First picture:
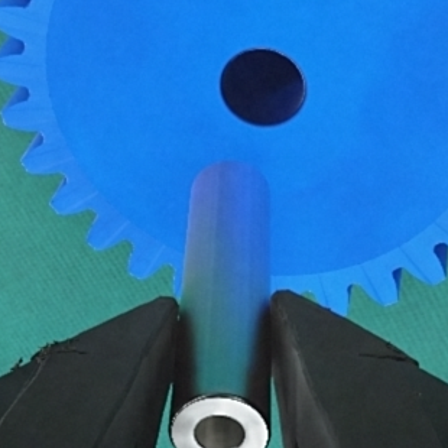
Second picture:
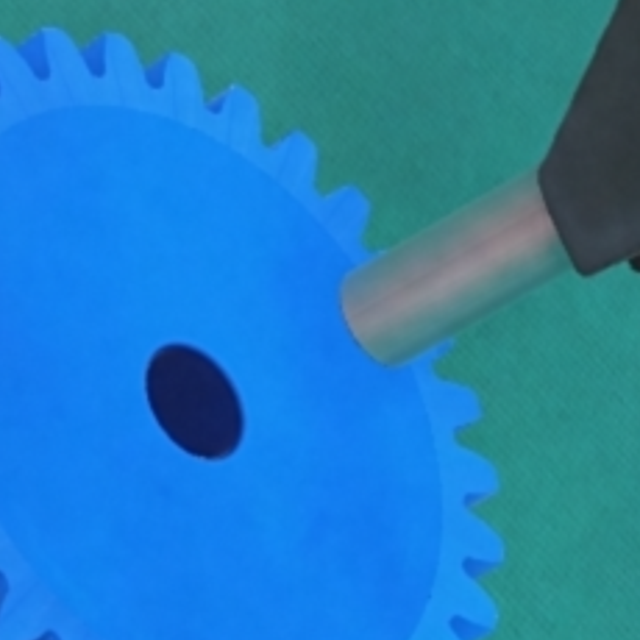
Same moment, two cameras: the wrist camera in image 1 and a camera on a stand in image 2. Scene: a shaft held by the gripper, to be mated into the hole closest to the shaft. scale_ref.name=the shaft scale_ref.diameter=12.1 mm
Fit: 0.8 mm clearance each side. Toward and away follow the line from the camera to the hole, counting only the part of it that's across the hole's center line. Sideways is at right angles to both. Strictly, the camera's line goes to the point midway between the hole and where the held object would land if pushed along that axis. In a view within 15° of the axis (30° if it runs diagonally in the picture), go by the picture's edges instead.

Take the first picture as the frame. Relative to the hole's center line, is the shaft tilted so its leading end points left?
yes
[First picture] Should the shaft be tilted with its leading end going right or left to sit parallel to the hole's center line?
right
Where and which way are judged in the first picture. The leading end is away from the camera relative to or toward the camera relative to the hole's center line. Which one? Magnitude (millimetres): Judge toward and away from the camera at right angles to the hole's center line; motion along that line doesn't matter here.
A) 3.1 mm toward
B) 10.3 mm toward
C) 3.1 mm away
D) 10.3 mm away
C
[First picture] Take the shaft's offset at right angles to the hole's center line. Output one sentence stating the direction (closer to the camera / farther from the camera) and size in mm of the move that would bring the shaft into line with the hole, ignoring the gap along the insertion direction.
Move it 3.1 mm closer to the camera.
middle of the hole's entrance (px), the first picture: [262, 88]
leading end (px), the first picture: [230, 193]
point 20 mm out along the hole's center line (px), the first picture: [242, 145]
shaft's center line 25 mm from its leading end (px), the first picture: [226, 291]
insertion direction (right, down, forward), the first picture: [0.23, -0.54, 0.81]
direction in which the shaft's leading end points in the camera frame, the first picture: [0.08, -0.56, 0.82]
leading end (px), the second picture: [373, 320]
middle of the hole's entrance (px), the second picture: [195, 401]
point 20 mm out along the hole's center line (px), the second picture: [307, 330]
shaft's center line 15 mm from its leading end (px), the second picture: [474, 262]
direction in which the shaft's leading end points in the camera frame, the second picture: [-0.75, 0.42, 0.51]
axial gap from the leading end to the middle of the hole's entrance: 29.5 mm
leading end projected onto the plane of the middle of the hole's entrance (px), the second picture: [206, 425]
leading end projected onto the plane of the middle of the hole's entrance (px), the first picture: [261, 104]
